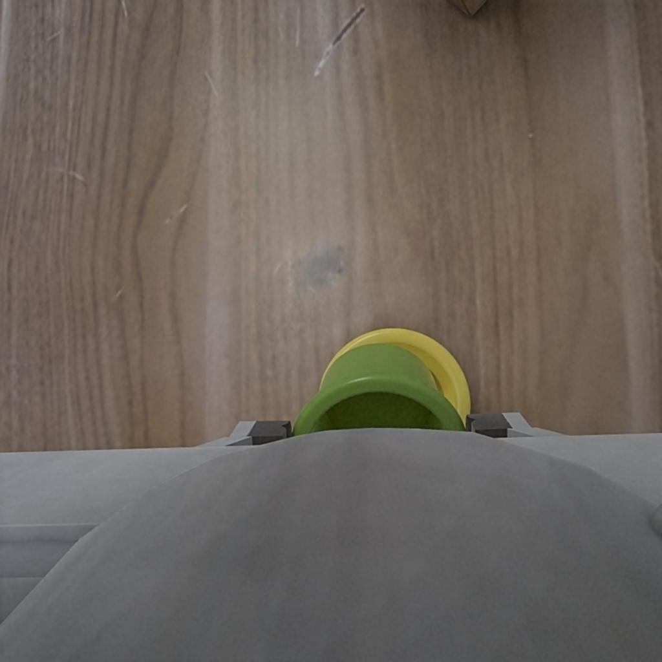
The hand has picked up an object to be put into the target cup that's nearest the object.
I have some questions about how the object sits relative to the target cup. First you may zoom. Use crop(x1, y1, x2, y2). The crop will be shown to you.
crop(270, 210, 540, 480)
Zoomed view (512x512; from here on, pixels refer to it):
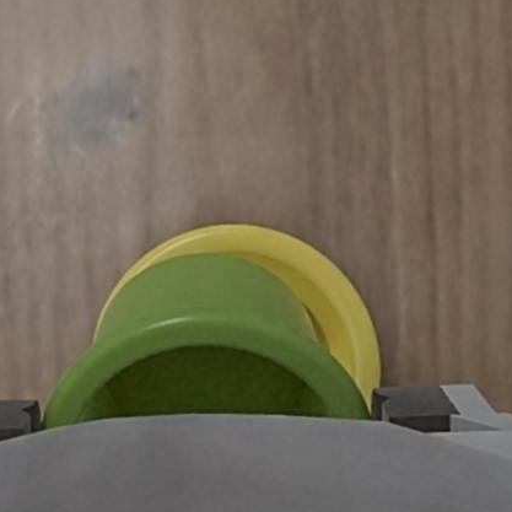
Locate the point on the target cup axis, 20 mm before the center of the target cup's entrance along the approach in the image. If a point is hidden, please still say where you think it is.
(229, 365)
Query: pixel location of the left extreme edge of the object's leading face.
(95, 355)
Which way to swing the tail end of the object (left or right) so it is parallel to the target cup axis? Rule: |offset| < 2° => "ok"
Left
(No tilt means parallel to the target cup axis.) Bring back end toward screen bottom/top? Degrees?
Toward screen top, 30°
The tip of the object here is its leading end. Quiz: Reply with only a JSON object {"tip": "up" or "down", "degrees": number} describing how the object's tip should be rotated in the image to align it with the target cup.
{"tip": "down", "degrees": 30}
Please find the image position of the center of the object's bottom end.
(205, 352)
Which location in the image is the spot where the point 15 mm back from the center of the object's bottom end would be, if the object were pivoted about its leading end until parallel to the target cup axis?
(200, 350)
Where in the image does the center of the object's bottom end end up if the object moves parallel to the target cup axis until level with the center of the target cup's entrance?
(209, 354)
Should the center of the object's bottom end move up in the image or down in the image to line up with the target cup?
Down
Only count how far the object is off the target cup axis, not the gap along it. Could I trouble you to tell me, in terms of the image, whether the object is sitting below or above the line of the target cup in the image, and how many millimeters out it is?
Above, 2 mm
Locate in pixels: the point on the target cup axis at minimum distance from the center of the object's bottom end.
(230, 366)
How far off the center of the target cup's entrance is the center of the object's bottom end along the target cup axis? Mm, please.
Hard to tell when looking along the axis: probably 0 to 18 mm. A look from the side would help.
